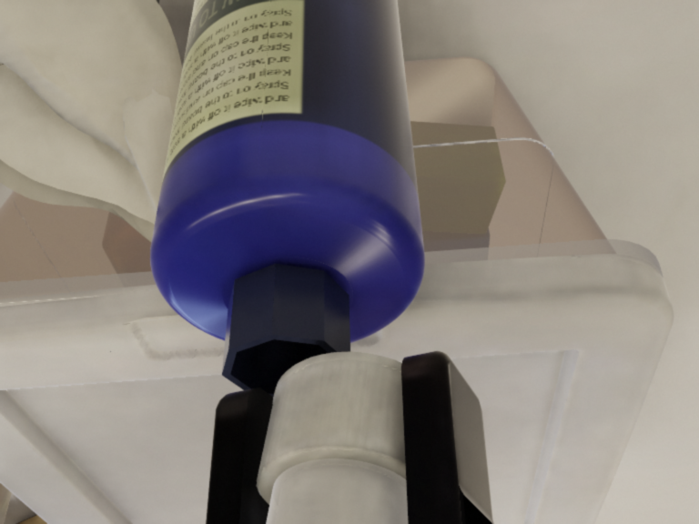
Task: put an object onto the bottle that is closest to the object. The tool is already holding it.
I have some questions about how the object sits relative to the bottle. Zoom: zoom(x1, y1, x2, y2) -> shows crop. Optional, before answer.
zoom(160, 104, 580, 524)
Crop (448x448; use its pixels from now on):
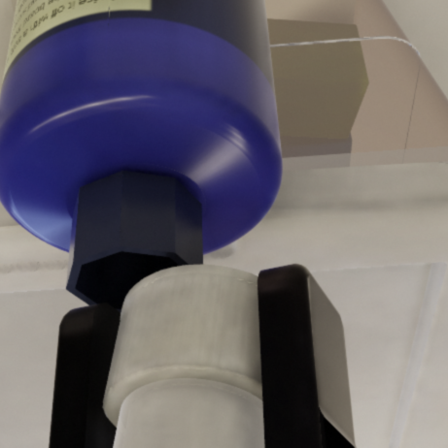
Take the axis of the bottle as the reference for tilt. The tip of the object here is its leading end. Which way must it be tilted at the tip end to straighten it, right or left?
left
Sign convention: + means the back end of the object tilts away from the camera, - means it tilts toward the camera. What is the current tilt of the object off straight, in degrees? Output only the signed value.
-9
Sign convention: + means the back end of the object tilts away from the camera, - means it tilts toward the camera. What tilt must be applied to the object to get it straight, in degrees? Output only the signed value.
+9
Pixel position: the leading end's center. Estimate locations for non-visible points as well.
[210, 322]
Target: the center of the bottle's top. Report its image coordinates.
[134, 283]
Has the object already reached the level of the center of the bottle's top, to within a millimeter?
No
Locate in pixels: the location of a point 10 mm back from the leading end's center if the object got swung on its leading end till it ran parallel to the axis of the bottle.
[213, 384]
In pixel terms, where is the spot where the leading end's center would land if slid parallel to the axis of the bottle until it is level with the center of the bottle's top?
[209, 282]
